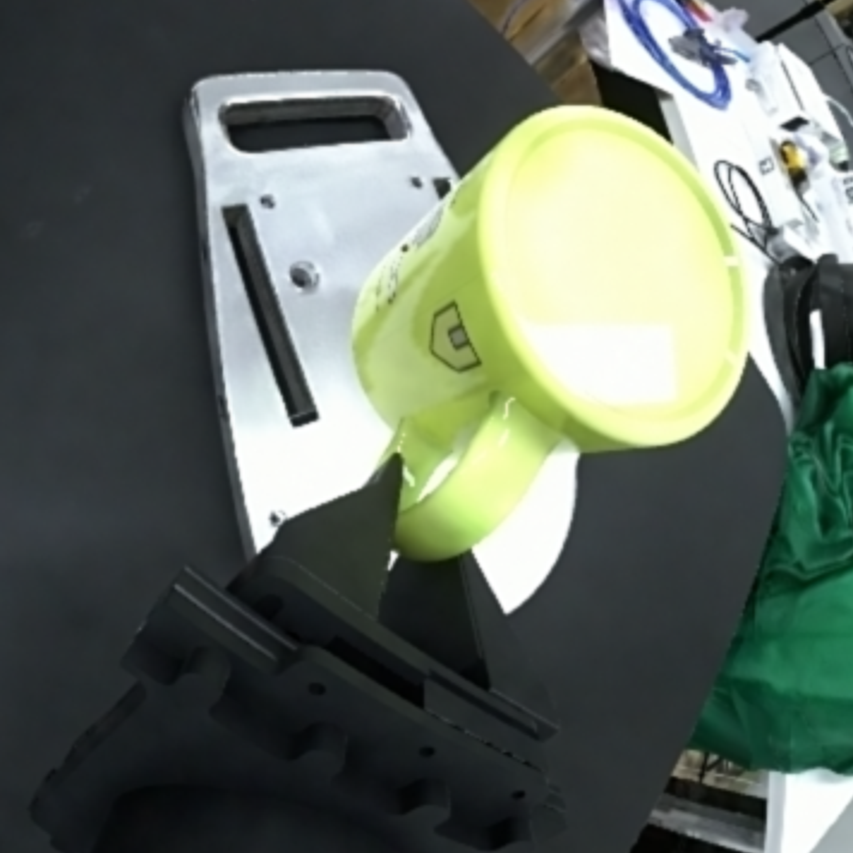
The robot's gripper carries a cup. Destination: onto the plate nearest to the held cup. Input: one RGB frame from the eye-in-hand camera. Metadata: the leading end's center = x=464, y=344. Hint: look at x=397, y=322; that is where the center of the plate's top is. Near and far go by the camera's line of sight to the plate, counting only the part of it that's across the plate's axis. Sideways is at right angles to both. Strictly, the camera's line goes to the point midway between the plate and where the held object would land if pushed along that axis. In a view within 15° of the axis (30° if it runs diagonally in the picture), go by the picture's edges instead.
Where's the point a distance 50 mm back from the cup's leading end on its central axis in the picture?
x=538, y=310
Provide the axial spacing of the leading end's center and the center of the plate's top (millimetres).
48.0 mm
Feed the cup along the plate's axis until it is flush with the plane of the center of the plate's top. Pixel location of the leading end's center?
x=404, y=375
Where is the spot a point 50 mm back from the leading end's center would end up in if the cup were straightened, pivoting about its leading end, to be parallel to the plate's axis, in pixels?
x=554, y=298
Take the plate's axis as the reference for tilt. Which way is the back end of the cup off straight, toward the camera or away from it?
Toward the camera, by 9°.
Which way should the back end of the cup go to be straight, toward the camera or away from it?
Away from the camera, by 9°.
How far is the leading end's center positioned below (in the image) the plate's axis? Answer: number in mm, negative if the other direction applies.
21.6
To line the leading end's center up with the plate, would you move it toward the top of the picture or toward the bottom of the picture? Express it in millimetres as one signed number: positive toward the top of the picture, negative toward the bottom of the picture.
21.6
